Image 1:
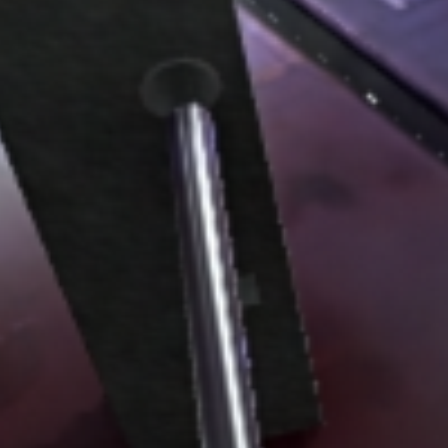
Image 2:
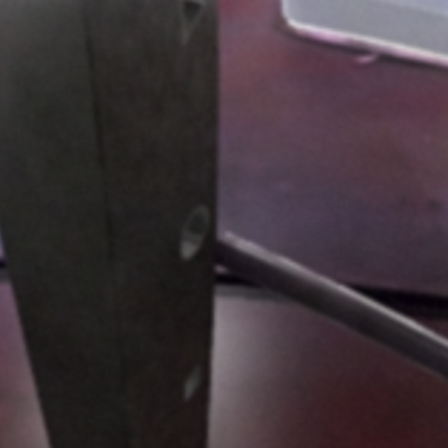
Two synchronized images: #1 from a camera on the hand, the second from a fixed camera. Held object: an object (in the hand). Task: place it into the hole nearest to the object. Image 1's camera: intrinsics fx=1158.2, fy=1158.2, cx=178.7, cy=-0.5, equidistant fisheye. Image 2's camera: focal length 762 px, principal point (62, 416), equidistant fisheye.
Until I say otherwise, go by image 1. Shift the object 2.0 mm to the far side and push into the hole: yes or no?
No. That move goes the wrong way. Swing the object's back end 3.9° to the near side, pivoting on its leading end. Move the object 2.0 mm to the near side. Then push it straight in.
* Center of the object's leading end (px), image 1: (188, 120)
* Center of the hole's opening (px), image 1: (181, 89)
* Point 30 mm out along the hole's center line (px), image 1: (204, 202)
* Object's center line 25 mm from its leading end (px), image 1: (206, 225)
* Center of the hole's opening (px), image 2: (194, 233)
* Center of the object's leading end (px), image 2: (219, 248)
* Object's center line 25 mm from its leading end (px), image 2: (314, 291)
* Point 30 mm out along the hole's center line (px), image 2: (310, 275)
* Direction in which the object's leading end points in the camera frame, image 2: [-0.81, -0.45, 0.37]
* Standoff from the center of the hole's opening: 6.7 mm
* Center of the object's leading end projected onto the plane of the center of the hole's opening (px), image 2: (194, 239)
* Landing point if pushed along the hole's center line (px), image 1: (183, 97)
